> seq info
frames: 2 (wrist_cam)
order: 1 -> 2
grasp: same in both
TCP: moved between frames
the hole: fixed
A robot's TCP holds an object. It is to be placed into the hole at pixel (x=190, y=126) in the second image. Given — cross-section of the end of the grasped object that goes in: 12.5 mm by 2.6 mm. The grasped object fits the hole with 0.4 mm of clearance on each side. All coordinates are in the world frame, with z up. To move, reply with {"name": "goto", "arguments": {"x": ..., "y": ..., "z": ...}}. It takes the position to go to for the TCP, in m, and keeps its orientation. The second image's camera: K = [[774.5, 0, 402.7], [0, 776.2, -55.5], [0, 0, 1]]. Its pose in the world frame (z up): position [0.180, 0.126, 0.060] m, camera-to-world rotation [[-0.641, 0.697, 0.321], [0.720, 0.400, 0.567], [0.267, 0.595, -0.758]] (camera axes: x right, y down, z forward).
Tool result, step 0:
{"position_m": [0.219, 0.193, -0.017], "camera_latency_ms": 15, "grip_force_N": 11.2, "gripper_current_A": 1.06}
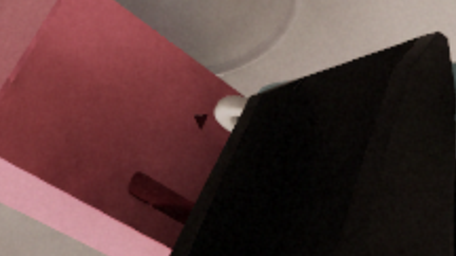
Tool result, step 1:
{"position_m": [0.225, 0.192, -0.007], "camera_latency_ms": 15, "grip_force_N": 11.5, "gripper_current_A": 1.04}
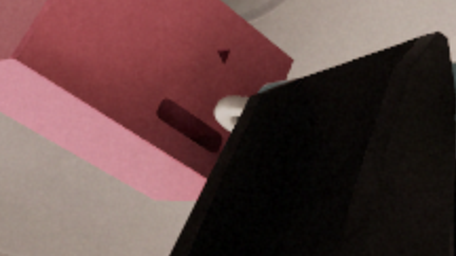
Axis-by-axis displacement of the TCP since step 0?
[0.006, -0.001, 0.010]

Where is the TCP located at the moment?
[0.225, 0.192, -0.007]
